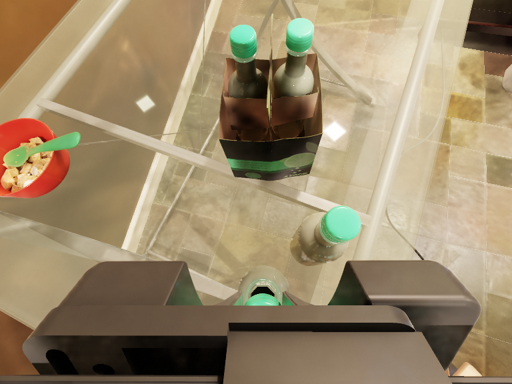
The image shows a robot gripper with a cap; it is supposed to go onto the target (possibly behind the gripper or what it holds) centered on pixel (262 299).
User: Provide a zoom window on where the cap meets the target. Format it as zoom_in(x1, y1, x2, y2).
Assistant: zoom_in(210, 250, 310, 350)
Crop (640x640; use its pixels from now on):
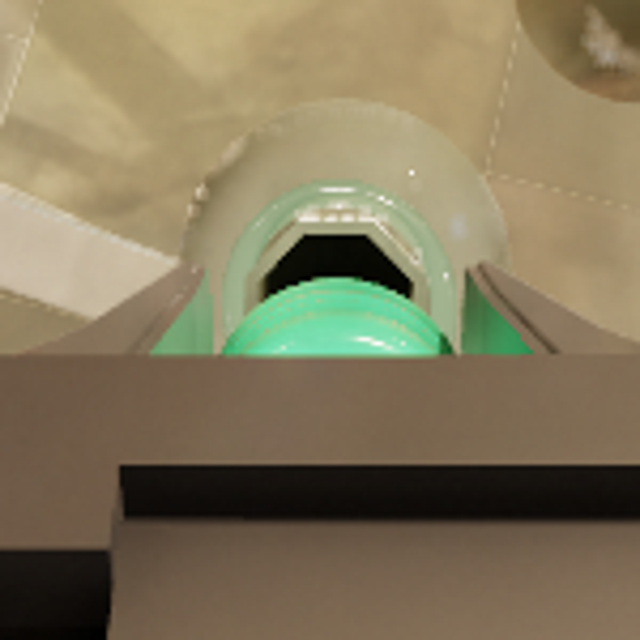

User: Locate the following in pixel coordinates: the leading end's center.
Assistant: (338, 420)

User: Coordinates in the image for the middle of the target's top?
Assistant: (335, 316)

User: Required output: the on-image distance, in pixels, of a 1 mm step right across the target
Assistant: 9.7

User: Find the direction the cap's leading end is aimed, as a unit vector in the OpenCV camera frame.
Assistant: [0.01, 0.18, 0.98]

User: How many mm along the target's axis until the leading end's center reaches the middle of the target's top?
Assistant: Unclear when looking along the axis: probably 3 to 22 mm. A side view would help.

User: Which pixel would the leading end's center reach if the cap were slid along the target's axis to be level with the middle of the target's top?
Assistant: (339, 404)

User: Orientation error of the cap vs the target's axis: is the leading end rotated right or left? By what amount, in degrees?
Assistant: Can't tell exactly from this view: probably between 6° left and 38° right. A closer look or another angle would help.

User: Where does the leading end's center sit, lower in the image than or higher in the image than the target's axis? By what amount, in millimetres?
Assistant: 8 mm lower

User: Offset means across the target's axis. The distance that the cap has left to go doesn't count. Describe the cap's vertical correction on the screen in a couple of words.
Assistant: Move it up

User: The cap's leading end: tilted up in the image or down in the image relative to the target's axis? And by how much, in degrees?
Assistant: Can't tell exactly from this view: somewhere between 19° up and 26° down. I'd look again from closer, or from another side.
